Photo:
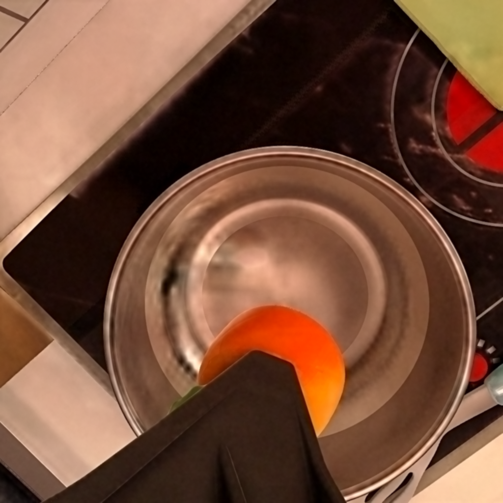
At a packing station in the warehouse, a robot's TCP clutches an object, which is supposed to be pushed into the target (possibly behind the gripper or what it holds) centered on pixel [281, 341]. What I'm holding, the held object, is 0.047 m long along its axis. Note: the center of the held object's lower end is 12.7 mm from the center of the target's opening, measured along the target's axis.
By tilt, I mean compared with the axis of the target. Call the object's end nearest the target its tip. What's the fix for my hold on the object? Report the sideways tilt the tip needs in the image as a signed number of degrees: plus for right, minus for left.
-19.7°
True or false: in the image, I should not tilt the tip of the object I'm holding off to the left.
False
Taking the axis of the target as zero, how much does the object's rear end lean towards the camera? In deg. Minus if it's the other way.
-8.5
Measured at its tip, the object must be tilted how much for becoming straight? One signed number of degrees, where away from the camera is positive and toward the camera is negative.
+8.5°
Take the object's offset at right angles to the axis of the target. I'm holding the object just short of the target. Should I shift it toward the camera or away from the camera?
I should shift it toward the camera.
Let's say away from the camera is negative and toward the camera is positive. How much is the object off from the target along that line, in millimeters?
-1 mm
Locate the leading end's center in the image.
[283, 360]
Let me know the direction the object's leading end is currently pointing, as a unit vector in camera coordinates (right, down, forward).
[0.39, -0.33, 0.86]
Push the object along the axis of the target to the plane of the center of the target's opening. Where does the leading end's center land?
[283, 344]
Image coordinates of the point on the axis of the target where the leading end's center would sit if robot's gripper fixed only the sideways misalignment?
[281, 358]
